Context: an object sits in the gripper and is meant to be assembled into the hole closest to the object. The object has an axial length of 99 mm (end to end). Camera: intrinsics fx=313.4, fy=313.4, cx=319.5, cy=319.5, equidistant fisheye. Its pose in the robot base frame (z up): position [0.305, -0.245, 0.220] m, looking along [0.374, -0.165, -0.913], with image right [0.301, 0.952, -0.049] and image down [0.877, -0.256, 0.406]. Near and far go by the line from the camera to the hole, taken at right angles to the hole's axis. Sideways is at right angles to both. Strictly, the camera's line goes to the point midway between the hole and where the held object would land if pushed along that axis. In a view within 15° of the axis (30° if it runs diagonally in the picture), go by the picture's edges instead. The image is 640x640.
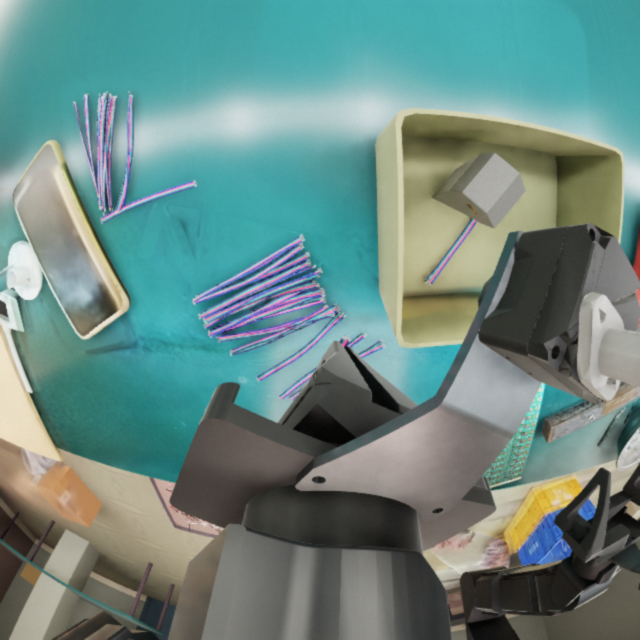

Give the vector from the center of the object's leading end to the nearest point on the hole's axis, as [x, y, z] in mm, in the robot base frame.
[4.3, 3.0, -1.7]

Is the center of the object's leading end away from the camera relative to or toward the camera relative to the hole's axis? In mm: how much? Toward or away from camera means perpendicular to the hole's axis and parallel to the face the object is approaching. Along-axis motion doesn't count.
Unclear from this view: probably between 5 mm toward and 6 mm away. I'd look again from closer, or from another side.

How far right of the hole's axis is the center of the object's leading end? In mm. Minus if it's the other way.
-4

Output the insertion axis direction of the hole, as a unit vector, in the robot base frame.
[-0.57, 0.82, 0.00]

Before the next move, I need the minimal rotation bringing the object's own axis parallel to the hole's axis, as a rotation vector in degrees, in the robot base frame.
[8, 6, -7]
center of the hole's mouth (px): x=472, y=209
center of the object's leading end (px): x=347, y=336
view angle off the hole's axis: 77°
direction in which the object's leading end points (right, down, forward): [0.50, -0.84, -0.21]
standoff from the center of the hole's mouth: 96 mm
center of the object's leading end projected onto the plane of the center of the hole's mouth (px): x=466, y=202
